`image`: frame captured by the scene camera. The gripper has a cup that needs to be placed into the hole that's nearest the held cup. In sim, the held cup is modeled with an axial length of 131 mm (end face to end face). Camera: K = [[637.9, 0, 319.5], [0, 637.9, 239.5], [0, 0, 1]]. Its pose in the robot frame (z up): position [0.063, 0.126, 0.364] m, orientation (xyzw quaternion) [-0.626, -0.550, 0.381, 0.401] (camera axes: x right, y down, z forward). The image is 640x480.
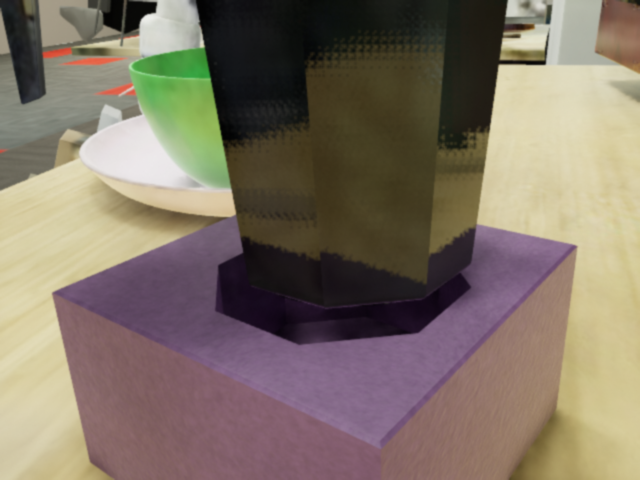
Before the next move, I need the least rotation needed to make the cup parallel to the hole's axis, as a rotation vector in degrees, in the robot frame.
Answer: [0, 3, 0]

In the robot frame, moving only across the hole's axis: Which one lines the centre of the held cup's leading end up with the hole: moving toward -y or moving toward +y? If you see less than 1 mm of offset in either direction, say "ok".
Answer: -y

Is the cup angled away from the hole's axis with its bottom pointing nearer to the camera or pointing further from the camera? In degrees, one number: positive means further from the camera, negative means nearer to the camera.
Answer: -3.4

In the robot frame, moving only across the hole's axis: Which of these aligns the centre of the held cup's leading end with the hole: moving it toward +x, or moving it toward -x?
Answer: +x

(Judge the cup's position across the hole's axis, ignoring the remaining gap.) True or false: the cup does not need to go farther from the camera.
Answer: True

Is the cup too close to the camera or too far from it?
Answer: Too far

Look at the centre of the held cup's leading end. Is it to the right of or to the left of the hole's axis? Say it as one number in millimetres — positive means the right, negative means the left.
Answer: 3.9

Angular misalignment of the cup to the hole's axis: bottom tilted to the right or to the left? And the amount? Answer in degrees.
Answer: right, 0.7°

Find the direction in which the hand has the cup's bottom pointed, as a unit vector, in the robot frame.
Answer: [0.06, 0.00, -1.00]
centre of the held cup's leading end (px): (354, 262)
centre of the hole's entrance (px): (338, 275)
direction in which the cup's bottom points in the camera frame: [0.05, 0.94, 0.33]
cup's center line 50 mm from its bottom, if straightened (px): (350, 42)
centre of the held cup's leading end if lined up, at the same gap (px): (337, 267)
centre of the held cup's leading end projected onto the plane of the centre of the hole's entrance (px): (354, 270)
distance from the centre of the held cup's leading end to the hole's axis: 4.8 mm
